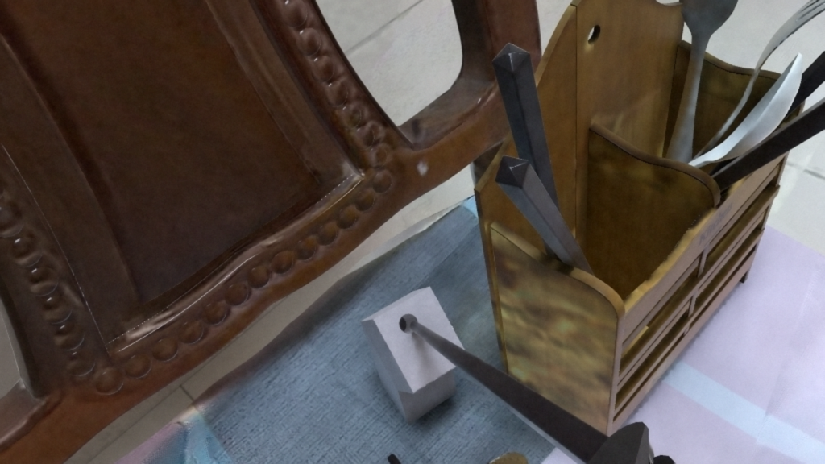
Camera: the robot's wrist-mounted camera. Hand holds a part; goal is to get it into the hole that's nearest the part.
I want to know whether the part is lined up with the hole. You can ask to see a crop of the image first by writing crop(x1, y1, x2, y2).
crop(360, 290, 460, 390)
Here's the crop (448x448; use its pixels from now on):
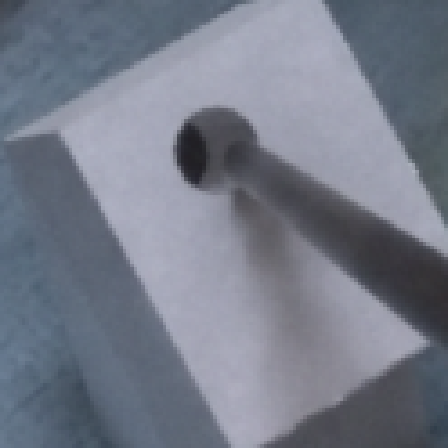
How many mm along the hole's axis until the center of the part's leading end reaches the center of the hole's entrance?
Can't tell exactly from nearly end-on: about 0 to 25 mm. A side view would help.
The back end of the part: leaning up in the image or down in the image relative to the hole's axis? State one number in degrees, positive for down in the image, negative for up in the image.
8
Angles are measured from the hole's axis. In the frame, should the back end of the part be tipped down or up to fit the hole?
up
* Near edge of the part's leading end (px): x=220, y=162
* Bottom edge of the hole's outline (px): x=222, y=194
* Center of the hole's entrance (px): x=217, y=150
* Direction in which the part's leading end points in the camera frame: [-0.17, 0.01, 0.98]
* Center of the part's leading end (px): x=242, y=160
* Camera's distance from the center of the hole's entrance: 33.7 cm
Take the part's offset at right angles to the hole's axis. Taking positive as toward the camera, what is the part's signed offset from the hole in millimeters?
-2.3 mm
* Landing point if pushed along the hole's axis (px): x=240, y=160
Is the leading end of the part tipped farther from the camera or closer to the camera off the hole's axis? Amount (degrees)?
6° farther
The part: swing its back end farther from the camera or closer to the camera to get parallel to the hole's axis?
Farther
